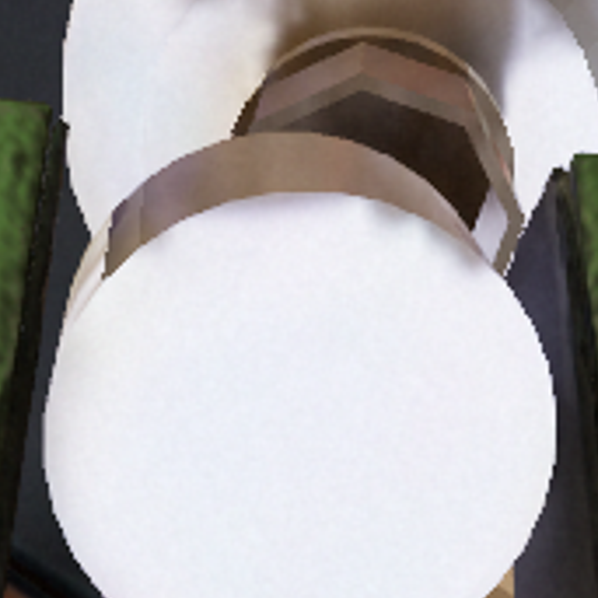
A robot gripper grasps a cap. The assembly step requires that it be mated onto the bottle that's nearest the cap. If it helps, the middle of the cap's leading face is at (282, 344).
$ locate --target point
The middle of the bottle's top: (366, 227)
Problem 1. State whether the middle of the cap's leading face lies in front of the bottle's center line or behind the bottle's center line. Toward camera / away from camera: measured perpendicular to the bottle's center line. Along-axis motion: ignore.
behind

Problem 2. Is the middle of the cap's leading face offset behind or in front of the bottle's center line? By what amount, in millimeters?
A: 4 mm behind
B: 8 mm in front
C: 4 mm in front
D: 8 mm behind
A
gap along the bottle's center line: 22 mm
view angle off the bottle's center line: 16°

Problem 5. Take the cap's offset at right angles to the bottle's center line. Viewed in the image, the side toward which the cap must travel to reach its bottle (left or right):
Right

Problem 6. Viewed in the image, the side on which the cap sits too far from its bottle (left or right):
Left

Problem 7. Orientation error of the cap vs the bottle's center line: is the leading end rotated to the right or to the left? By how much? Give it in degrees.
left, 7°

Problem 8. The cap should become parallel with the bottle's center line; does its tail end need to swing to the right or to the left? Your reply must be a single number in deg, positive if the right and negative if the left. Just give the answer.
-7
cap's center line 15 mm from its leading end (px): (297, 420)
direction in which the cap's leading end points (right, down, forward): [-0.05, -0.18, 0.98]
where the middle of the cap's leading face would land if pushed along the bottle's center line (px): (296, 259)
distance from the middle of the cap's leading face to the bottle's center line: 7 mm
